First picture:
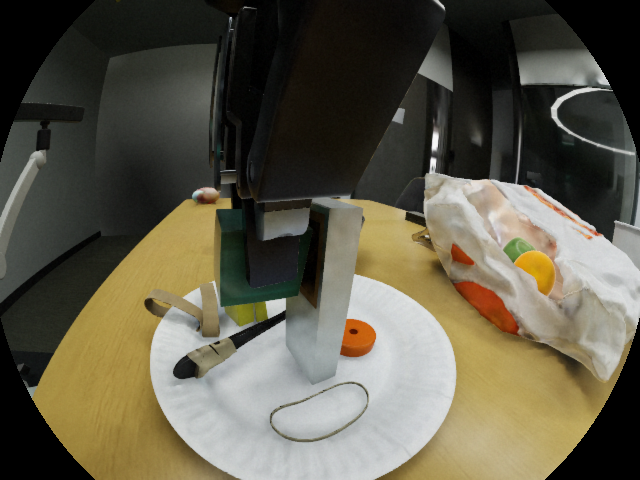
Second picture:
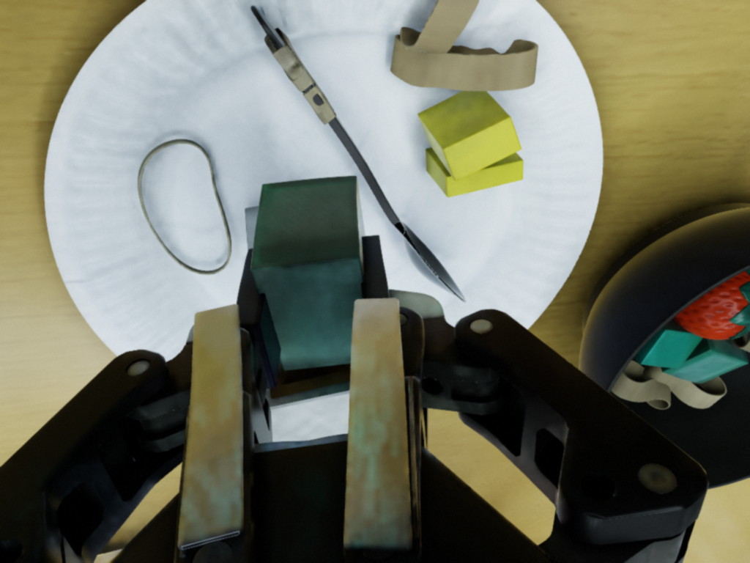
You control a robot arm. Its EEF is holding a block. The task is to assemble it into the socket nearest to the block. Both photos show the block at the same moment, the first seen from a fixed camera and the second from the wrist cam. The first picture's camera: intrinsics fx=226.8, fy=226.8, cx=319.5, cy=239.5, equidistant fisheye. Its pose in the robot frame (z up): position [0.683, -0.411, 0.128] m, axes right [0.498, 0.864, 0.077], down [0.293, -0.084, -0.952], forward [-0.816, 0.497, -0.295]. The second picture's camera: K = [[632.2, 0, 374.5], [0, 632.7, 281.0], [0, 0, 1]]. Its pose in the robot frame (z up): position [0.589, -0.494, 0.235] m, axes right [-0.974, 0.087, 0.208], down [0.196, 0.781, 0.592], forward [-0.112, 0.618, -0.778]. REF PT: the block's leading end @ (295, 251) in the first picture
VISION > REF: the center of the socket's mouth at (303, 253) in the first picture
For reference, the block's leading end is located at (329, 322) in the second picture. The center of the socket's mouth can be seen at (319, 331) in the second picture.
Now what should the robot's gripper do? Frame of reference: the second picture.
Swing the block's rear end 4° farther from the camera, pivoting on its leading end. Twist it 10° counterclockwise, as seen from its rear end. Shift the block 3.5 mm left. Then guide it straight in.
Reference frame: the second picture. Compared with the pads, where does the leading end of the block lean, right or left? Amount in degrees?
0°
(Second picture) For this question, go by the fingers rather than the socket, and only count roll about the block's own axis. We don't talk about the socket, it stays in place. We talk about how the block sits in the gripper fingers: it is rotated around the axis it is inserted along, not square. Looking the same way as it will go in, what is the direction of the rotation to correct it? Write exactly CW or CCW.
CCW
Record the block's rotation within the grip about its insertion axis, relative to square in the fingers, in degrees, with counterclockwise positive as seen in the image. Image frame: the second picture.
-2°
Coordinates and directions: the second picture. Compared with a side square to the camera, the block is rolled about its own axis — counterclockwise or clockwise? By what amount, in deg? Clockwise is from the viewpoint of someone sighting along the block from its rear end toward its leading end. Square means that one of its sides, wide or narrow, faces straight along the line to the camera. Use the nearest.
10° clockwise
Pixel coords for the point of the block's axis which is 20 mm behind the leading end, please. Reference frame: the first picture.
(257, 253)
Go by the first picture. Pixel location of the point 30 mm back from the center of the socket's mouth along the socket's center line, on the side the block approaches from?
(245, 260)
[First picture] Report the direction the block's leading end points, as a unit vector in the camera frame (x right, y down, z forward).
[0.84, -0.03, 0.54]
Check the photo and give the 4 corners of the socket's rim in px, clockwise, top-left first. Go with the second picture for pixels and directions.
(270, 302), (353, 286), (376, 365), (279, 385)
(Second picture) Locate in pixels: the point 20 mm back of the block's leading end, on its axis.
(319, 273)
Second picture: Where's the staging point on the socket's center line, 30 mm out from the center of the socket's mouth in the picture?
(305, 253)
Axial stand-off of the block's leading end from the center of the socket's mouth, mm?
3.1 mm
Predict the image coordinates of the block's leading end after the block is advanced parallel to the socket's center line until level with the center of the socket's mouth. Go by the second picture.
(330, 329)
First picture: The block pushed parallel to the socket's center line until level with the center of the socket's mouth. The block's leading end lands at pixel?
(300, 250)
